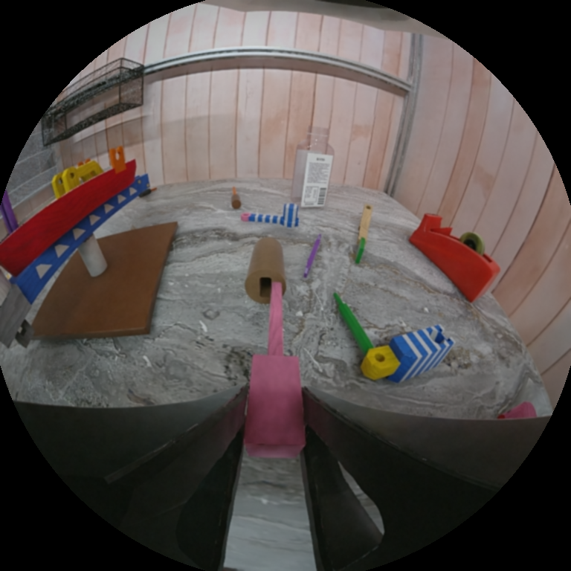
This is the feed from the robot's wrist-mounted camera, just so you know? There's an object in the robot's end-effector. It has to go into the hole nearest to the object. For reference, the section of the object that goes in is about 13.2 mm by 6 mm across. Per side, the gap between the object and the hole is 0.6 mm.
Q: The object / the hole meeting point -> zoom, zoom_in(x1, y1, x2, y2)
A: zoom_in(230, 250, 330, 350)
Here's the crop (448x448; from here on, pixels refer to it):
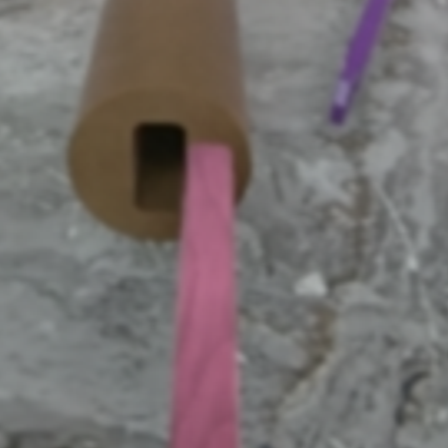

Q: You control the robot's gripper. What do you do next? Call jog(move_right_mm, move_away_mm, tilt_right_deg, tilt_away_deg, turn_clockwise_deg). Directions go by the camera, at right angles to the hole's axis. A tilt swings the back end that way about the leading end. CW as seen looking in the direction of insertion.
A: jog(-6.7, -0.2, 2, 1, -2)

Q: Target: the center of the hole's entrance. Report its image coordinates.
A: (159, 168)

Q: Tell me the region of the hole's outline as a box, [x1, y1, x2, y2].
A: [132, 122, 186, 212]

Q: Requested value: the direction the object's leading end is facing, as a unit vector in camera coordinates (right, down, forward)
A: [-0.02, -0.51, 0.86]

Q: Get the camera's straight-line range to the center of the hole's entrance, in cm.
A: 12.5 cm

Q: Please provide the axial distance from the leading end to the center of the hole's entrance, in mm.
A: 0

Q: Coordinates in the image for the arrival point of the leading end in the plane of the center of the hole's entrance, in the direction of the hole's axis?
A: (207, 171)
